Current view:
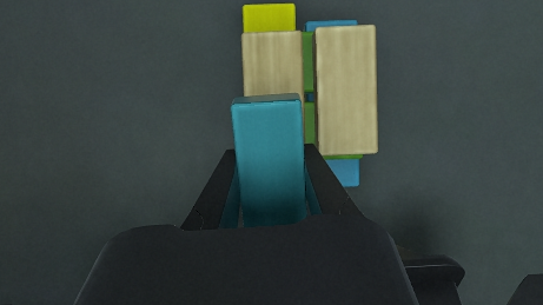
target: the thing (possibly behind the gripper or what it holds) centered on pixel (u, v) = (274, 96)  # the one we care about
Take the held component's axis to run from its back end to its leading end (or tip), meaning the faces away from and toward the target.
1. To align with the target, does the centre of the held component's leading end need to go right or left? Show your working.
Leading end at [271, 160], target at [274, 96]
Gap along the axis ≈ 9.4 mm
Pushed straight on, it lands at [271, 158]
Its miss has a component of 2.5 px left
Scale that way ≈ 2.28 px/mm
Offset = 2.5 / 2.28 = 1.1 mm
=> Right
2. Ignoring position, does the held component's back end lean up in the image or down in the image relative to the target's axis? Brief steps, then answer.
Leading end at [271, 160]
10 mm back along its center line: [271, 168]
If it were straight, that would be at [271, 162]
The difference has a component of 6.2 px down in the image
At about 2.5 px/mm, that's 6.2 / 2.5 = 2.5 mm
Its back end leans asin(2.5 / 10) = 14° that way, so its leading end points up in the image
=> Down
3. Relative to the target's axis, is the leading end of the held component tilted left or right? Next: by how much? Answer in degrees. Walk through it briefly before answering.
Leading end at [271, 160]
10 mm back along its center line: [271, 168]
If it were straight, that would be at [271, 162]
The difference has a component of 0.3 px left
At about 2.51 px/mm, that's 0.3 / 2.51 = 0.1 mm
Its back end leans asin(0.1 / 10) = 1° that way, so its leading end points right
=> 1° right
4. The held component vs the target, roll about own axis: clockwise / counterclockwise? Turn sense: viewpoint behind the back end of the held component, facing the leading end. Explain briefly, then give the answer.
Across its leading end, its midline runs from [240, 162] to [303, 158]
Matched to the target, that would run from [240, 161] to [303, 158]
So it's rolled about 2° counterclockwise
=> Counterclockwise
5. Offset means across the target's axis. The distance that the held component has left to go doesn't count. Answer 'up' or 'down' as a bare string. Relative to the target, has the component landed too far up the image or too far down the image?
down
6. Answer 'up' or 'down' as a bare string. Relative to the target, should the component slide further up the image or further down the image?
up
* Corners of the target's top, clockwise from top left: [240, 31], [302, 28], [306, 159], [246, 161]
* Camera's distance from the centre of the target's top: 19.2 cm
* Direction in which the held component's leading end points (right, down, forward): [0.01, -0.36, 0.93]
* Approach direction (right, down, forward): [0.00, -0.12, 0.99]
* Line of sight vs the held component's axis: 19°
